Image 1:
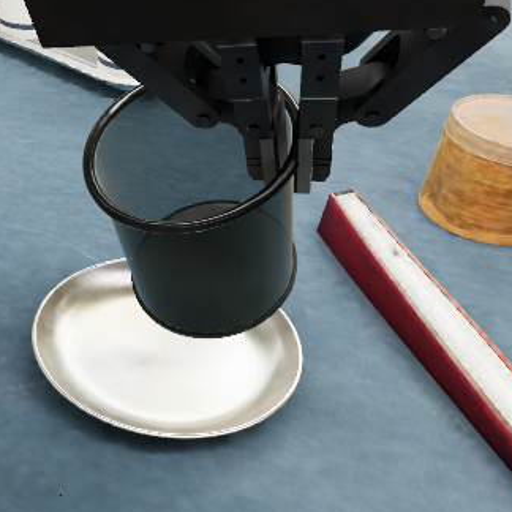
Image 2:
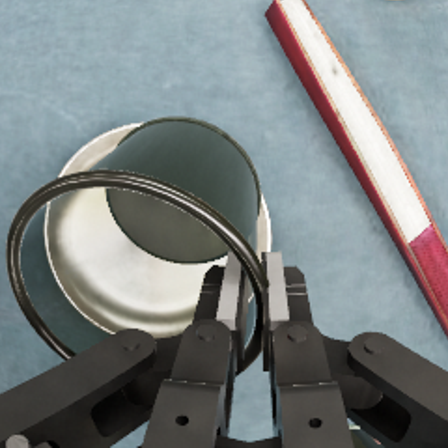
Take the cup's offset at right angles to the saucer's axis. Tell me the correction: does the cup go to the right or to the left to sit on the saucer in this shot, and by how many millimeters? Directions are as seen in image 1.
To the left, 18 millimeters
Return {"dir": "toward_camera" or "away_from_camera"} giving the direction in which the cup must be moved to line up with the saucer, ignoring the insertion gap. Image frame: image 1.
{"dir": "toward_camera"}
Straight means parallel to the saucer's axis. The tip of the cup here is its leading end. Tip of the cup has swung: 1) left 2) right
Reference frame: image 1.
2
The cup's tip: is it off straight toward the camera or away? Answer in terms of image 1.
Away, by 22°.
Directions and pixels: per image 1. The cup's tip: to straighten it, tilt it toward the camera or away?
Toward, by 22°.
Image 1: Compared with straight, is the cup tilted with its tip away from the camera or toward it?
It's tilted with its tip away from the camera.
